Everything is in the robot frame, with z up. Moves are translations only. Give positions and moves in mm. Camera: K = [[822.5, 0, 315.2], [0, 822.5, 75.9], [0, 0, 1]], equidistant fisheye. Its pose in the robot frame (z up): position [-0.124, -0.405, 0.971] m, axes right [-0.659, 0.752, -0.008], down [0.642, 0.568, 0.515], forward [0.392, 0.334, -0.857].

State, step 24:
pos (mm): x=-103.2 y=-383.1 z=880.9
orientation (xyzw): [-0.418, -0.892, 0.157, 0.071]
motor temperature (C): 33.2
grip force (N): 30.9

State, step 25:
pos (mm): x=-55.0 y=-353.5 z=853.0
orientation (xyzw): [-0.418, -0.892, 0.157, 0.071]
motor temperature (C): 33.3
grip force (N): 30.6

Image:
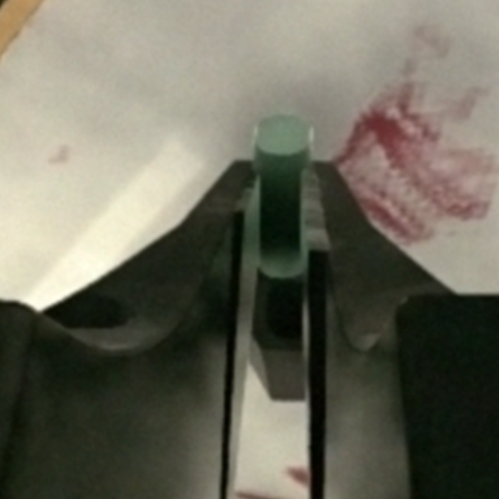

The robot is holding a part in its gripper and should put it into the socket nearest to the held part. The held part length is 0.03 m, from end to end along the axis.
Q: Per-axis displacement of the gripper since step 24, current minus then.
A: x=48.2 y=29.6 z=-27.9

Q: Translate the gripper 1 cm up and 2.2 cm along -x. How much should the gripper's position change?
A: x=-22.0 y=0.0 z=10.0

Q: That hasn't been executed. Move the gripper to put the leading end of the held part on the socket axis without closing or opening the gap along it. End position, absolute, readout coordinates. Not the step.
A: x=-55.2 y=-353.2 z=853.0
